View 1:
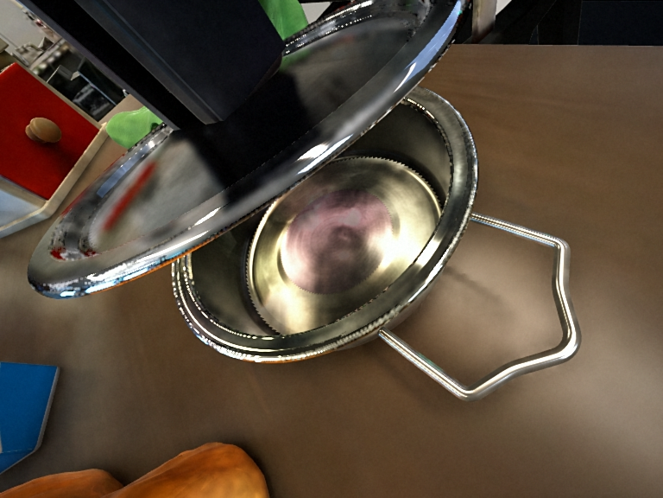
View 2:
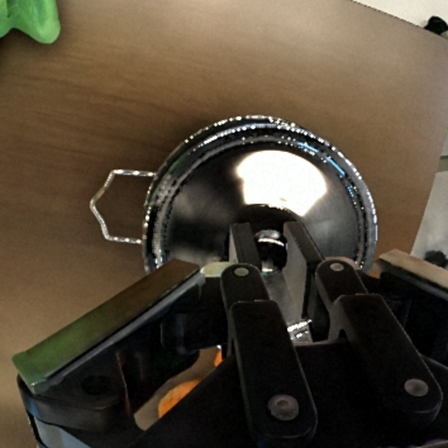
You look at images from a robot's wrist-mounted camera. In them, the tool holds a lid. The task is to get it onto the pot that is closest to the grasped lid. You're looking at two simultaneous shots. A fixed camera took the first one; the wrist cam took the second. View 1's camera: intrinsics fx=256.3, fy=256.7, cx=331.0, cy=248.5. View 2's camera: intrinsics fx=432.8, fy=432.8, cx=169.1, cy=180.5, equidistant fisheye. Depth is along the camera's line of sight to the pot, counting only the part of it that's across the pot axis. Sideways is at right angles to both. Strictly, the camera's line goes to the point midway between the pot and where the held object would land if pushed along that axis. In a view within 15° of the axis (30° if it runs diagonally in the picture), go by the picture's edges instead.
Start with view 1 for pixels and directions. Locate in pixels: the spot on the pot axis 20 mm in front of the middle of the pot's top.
(253, 135)

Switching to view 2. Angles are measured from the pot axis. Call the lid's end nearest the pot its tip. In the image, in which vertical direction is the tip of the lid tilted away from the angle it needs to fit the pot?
Down

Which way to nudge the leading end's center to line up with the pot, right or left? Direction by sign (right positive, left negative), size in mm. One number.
1.4

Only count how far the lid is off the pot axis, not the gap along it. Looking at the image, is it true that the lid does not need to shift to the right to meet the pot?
No

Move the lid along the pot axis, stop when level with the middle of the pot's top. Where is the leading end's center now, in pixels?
(248, 223)

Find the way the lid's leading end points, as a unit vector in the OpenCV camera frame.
[0.05, -0.13, 0.99]

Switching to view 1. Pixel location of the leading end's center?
(238, 117)

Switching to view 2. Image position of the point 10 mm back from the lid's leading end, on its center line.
(267, 251)

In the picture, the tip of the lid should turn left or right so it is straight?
left

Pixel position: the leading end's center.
(263, 244)

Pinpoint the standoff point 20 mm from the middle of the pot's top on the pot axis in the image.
(263, 241)

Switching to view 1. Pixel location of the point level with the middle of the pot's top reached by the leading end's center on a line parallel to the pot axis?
(292, 185)

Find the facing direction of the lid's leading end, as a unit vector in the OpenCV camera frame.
[0.42, 0.60, 0.68]

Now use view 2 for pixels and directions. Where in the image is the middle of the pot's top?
(251, 224)

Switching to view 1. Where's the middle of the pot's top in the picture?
(294, 187)
